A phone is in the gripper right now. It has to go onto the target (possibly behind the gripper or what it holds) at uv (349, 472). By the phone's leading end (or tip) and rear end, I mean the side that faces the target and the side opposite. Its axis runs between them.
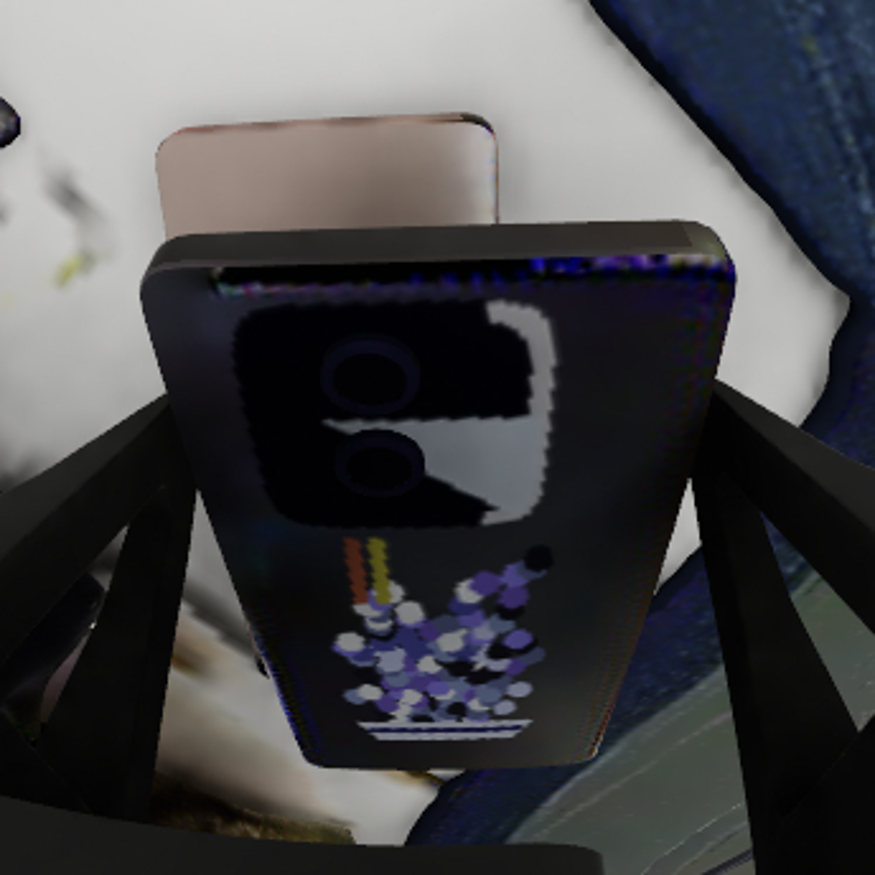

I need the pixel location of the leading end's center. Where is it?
[446, 586]

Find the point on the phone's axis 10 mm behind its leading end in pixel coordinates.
[447, 630]

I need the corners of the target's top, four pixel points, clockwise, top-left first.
[148, 137], [498, 119], [494, 684], [259, 682]

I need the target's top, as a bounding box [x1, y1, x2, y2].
[148, 119, 498, 684]

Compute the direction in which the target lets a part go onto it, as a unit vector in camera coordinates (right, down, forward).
[0.03, -0.36, 0.93]

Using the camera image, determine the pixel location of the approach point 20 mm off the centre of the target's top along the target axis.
[341, 527]

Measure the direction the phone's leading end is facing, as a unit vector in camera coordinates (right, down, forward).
[0.02, -0.54, 0.84]

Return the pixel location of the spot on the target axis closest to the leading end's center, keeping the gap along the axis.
[331, 587]

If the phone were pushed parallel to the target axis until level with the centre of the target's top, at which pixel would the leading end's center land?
[445, 470]

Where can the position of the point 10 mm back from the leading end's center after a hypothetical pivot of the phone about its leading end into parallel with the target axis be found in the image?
[446, 624]

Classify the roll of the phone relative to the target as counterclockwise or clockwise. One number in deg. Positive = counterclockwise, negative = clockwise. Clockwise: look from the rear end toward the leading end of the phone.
0

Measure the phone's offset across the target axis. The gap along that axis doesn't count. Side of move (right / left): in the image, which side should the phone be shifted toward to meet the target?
Left

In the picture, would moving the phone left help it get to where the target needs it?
Yes

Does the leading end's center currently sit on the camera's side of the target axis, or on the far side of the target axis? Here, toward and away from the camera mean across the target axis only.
Camera's side

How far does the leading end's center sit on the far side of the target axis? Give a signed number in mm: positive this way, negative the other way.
-2.7

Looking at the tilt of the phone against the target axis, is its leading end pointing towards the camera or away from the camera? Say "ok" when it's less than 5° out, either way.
Towards

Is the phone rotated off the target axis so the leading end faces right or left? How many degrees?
Left, 1°

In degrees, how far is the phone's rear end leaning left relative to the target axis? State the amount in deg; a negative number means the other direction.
-1
